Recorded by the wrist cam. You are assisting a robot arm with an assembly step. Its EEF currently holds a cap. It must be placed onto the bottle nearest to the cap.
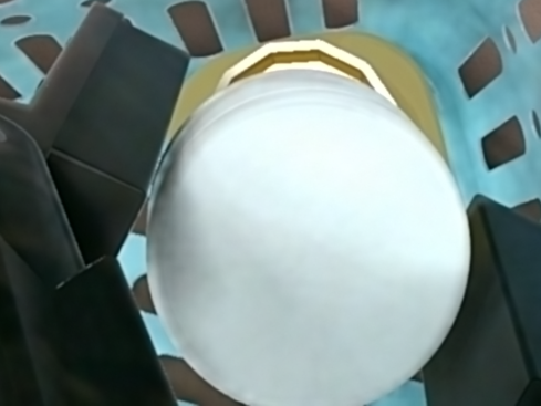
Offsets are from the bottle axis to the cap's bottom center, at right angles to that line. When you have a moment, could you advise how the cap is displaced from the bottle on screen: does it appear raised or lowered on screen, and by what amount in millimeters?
Lowered, 13.8 mm

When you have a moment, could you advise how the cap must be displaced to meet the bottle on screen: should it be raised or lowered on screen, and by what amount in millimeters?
Raised, 13.8 mm

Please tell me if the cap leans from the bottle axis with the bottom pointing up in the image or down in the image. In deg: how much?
up, 16 degrees

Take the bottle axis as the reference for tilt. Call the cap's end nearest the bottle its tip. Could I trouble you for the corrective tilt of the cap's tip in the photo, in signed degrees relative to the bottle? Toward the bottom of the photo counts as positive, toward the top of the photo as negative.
+16°

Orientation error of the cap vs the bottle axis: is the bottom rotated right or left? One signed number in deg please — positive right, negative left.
-6

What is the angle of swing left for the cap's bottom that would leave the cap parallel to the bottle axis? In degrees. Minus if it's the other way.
-6

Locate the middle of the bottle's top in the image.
[300, 140]

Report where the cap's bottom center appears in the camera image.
[297, 218]

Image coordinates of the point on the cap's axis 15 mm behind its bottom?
[308, 248]

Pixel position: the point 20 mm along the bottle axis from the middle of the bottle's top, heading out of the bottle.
[296, 124]

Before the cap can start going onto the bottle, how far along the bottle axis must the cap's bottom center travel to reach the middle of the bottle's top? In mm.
Can't tell exactly when looking along the axis: probably 25 to 46 mm. A look from the side would settle it.

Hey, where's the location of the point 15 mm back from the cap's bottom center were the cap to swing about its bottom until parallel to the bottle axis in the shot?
[293, 211]

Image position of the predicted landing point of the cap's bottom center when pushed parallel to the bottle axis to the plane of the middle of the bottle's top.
[304, 229]
